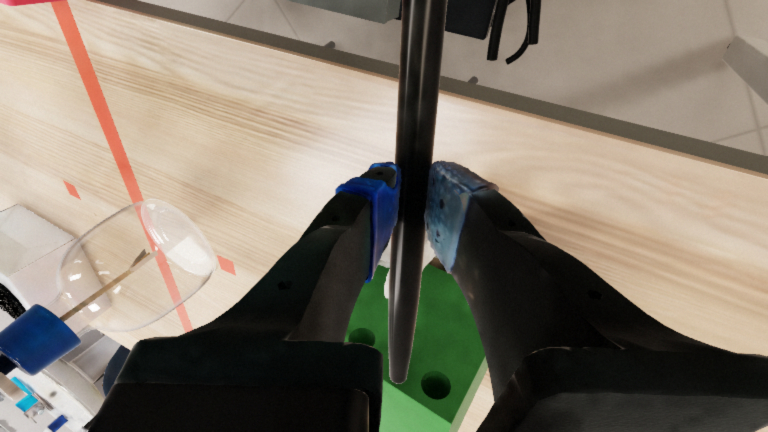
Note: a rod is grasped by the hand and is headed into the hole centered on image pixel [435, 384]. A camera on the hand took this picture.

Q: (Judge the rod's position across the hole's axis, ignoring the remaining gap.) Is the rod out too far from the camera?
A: No

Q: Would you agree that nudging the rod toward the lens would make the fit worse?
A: Yes

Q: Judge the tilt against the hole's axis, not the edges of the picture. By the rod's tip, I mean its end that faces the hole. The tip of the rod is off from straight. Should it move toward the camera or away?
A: away

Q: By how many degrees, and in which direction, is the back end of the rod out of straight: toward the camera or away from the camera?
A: 11°, away from the camera

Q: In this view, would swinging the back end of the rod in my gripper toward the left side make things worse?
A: Yes

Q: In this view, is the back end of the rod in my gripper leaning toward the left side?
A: Yes

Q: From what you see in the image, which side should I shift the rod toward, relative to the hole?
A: The right

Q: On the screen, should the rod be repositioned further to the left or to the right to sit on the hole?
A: It should be repositioned further to the right.

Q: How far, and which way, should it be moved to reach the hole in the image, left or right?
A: 16 mm right
